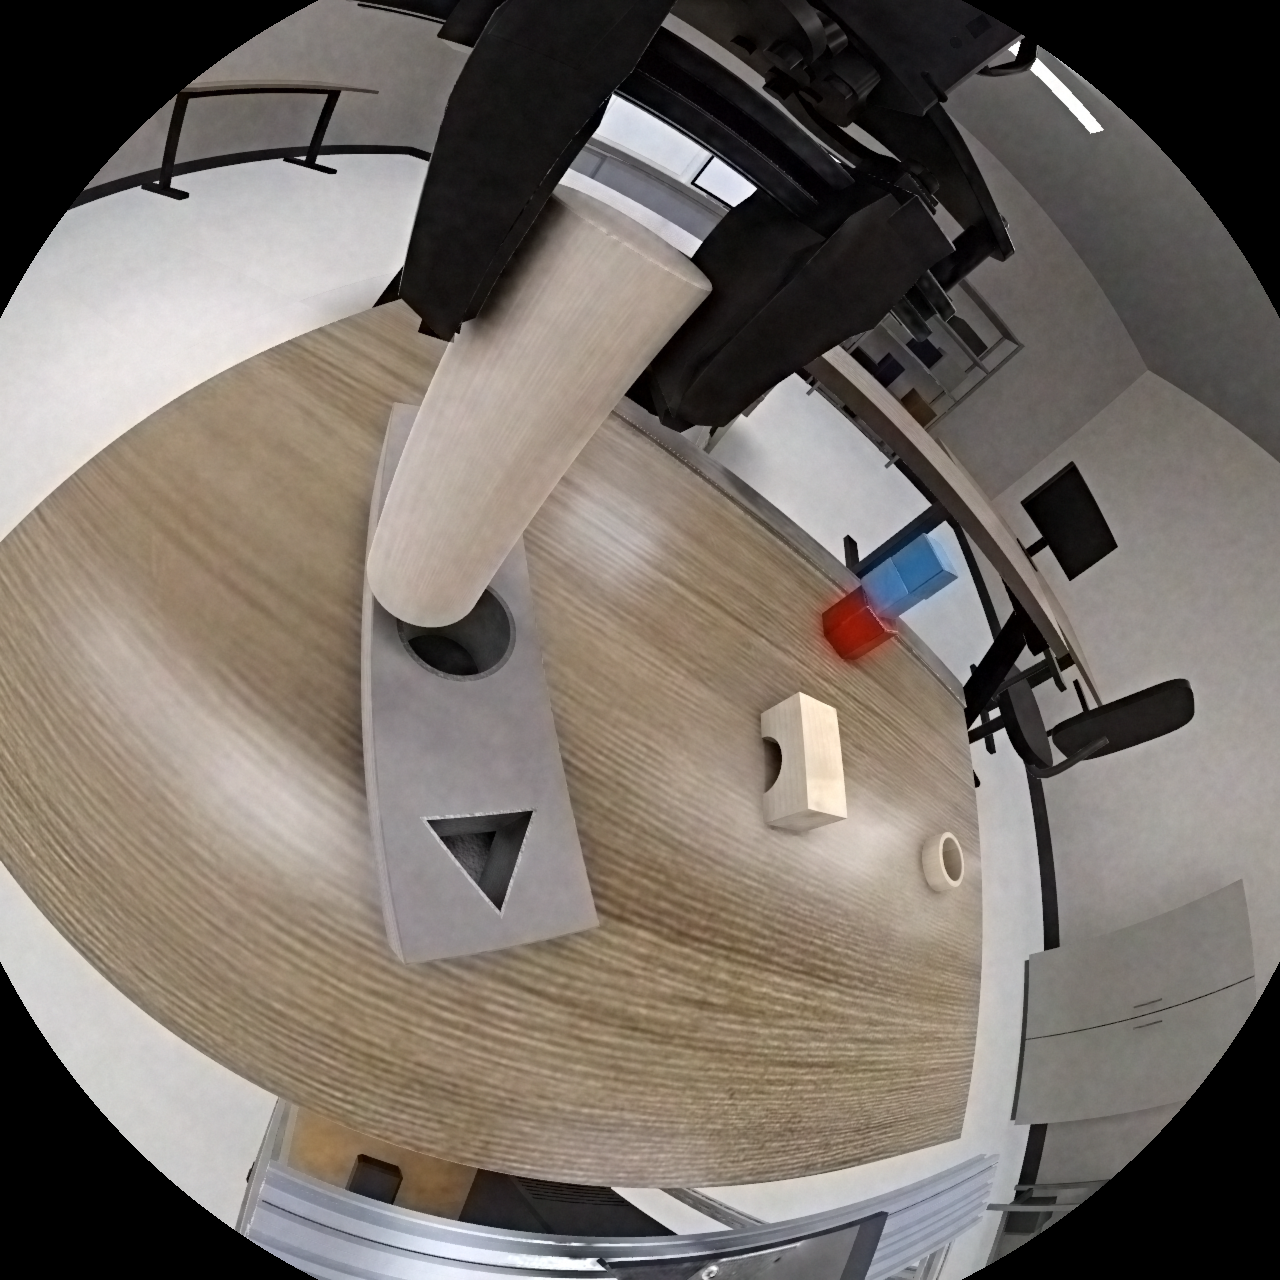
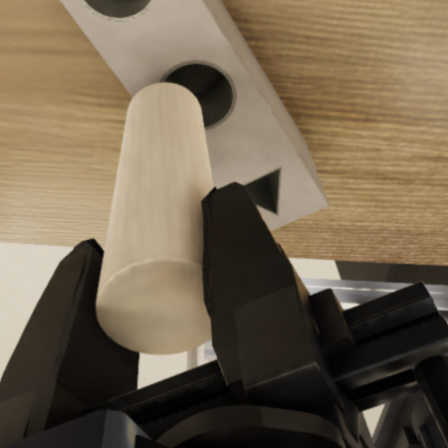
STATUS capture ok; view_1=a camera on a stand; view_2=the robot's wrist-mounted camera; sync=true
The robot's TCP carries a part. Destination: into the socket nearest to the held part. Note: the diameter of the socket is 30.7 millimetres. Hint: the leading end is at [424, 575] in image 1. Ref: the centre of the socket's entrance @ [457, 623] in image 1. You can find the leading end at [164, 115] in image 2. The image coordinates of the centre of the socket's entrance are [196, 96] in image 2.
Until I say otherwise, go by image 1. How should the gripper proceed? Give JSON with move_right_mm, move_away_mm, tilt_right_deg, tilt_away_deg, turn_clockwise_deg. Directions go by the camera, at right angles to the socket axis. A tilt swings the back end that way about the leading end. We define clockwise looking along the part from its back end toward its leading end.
{"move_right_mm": 12.7, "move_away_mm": -1.0, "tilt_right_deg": -4, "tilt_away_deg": -1, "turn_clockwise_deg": 0}
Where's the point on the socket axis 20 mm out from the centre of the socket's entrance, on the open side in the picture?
[477, 580]
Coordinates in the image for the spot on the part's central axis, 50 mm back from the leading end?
[504, 420]
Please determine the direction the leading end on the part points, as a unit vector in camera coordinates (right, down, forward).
[-0.58, 0.46, 0.67]
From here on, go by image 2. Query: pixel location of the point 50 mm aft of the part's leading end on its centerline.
[165, 195]
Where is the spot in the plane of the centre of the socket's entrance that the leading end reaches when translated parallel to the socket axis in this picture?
[166, 100]
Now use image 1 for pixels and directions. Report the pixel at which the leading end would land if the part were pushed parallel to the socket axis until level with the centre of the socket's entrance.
[415, 604]
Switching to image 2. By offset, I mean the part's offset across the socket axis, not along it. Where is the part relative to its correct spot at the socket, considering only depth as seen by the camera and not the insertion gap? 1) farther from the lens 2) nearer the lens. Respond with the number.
1
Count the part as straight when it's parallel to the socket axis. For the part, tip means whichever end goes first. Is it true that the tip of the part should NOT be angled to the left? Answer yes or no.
yes
